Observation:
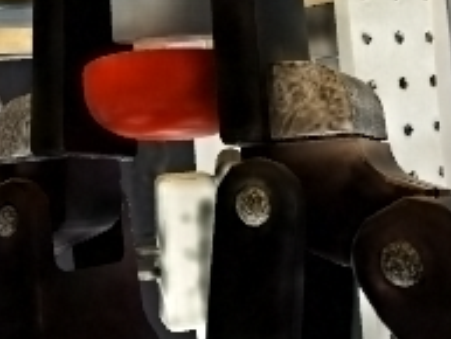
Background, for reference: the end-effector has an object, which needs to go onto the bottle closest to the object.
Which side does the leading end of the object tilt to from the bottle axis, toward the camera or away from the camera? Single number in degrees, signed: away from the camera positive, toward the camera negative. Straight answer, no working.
+10
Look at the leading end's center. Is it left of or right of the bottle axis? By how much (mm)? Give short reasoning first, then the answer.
Leading end at (170,65), bottle at (174,39)
Gap along the axis ≈ 4.6 mm
Pushed straight on, it lands at (169,38)
Its miss has a component of 4.8 px left
Scale that way ≈ 5.69 px/mm
Offset = 4.8 / 5.69 = 0.8 mm
Final answer: left, 0.8 mm
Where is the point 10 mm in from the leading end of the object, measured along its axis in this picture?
(172,125)
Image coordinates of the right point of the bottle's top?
(235,36)
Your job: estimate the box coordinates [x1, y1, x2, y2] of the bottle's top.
[112, 34, 235, 44]
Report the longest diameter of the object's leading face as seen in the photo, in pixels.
175 px
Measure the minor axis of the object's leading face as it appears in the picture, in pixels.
34 px
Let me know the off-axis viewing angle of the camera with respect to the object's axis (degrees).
79°
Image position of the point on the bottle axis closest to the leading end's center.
(175,65)
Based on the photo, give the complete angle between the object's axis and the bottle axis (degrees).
10°
